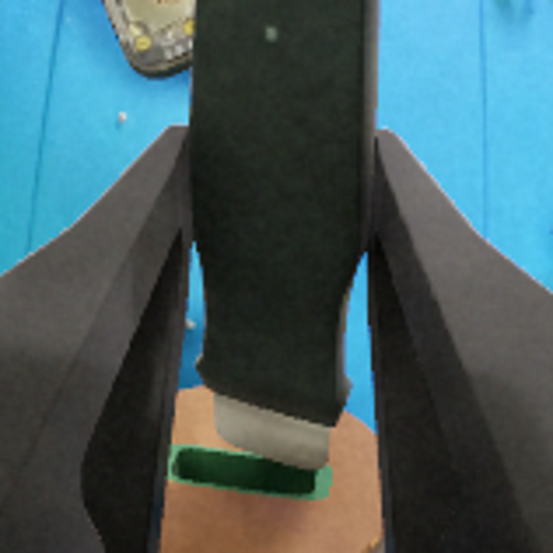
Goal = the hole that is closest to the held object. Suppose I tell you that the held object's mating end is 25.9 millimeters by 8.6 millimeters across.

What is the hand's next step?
Tilt the held object's back end 11 deg away from the camera, pivoting on its leading end. Turn it 13 deg counterclockwise, as seen from its back end. Shift the held object 4.6 mm left and 1.4 mm away from the camera. Then guide it straight in.

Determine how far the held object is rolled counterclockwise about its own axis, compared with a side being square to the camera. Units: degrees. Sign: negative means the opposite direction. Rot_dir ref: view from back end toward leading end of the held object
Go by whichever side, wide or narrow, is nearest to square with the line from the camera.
-20

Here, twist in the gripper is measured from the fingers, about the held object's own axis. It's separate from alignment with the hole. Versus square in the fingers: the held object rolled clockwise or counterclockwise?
clockwise
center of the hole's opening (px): (244, 471)
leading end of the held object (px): (269, 458)
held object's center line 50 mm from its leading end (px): (278, 250)
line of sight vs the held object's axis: 37 deg
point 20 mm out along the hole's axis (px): (246, 390)
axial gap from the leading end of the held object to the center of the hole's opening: 5.1 mm
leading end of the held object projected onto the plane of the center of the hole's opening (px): (268, 478)
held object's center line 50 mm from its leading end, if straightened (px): (282, 217)
